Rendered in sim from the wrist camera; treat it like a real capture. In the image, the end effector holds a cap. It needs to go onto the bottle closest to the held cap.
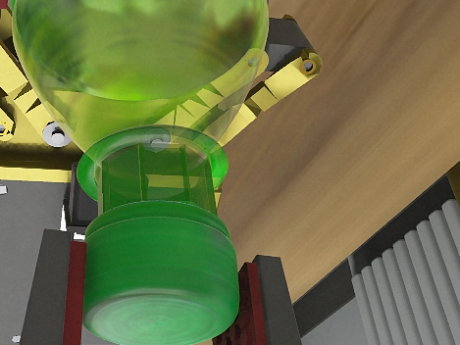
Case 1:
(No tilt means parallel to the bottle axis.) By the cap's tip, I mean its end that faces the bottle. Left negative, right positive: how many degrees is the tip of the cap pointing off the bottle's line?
4°

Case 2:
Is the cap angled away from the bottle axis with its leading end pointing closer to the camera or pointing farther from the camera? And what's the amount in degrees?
farther, 1 deg

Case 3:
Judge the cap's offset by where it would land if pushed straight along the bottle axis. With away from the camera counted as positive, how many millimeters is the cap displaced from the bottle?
-4 mm

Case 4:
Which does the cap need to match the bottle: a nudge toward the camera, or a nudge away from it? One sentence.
It needs a nudge away from the camera.
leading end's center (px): (157, 238)
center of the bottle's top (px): (157, 230)
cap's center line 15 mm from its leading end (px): (157, 312)
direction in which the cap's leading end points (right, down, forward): [-0.01, -0.78, 0.63]
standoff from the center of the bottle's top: 0.004 m
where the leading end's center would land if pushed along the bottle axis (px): (156, 221)
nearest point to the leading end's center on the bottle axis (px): (159, 246)
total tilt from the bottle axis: 5 deg
